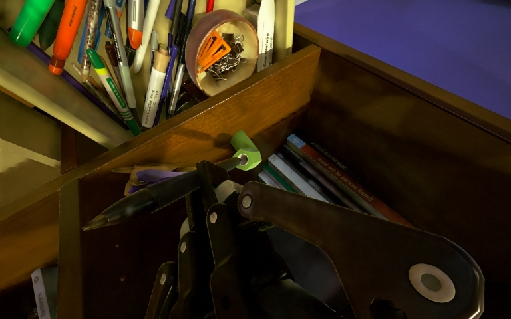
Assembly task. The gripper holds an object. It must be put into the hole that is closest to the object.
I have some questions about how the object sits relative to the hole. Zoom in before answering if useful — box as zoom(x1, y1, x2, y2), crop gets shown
zoom(200, 100, 300, 200)
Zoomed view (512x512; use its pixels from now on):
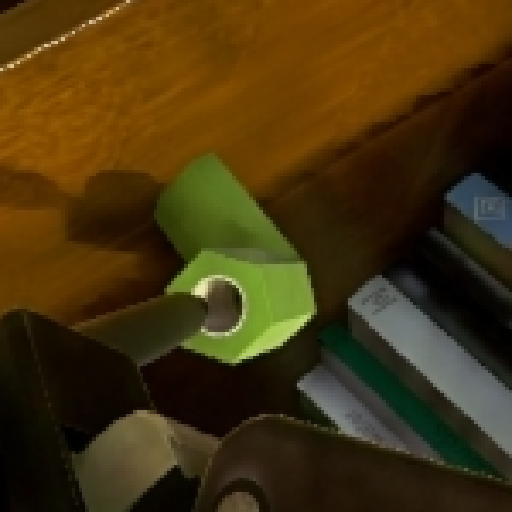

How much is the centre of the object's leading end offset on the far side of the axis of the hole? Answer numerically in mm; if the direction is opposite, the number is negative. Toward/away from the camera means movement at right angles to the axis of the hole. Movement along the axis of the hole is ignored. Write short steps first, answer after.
Leading end at x=197, y=308, hole at x=217, y=306
Gap along the axis ≈ 8.0 mm
Pushed straight in, it lands at x=210, y=306
Its miss has a component of 6.8 px to the far side
Scale that way ≈ 4.01 px/mm
Offset = 6.8 / 4.01 = 1.7 mm
So: +1.7
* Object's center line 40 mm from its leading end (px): x=125, y=340
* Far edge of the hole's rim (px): x=192, y=310
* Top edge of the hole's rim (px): x=212, y=278
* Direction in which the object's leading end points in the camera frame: [0.21, -0.13, 0.97]
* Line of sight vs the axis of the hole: 22°
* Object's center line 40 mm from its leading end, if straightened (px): x=109, y=323
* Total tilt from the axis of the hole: 6°
